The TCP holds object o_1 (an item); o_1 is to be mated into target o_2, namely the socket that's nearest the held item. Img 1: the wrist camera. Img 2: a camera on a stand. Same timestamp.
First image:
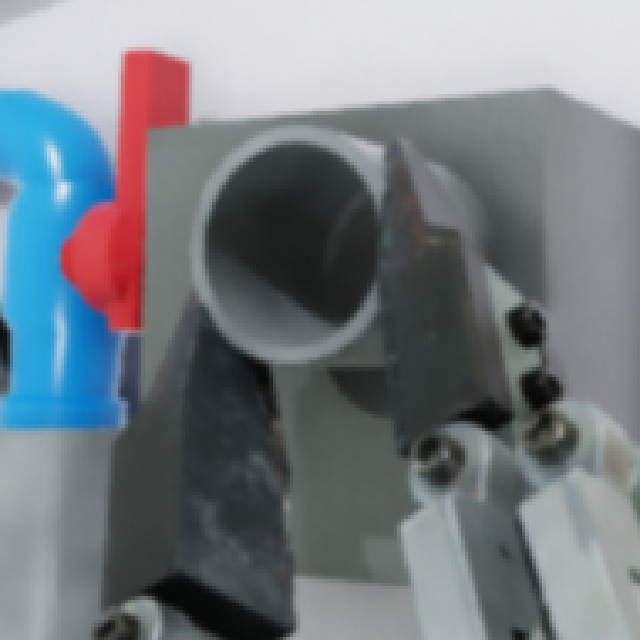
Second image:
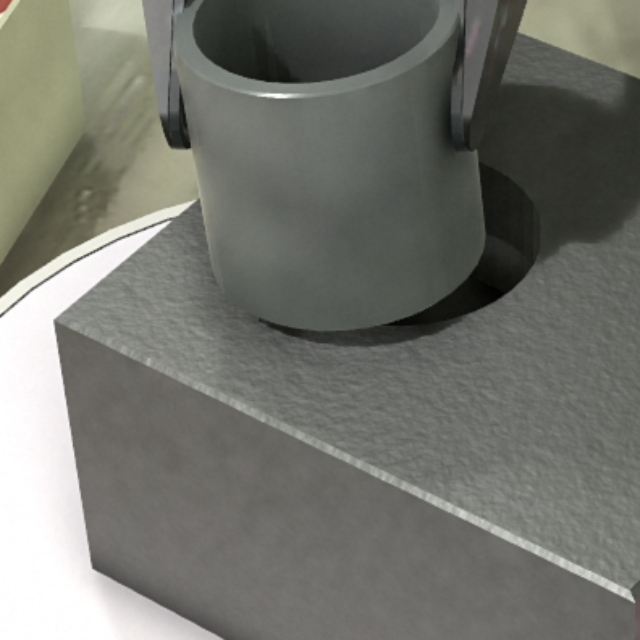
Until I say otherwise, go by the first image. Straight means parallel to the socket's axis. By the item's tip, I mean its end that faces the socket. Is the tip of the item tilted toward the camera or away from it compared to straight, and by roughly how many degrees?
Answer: Away from the camera, 5°

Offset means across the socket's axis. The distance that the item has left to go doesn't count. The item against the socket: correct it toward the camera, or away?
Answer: away

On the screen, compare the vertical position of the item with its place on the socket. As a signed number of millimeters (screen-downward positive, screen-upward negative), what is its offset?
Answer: -8.7 mm

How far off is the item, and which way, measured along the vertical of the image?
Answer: 8.7 mm toward the top
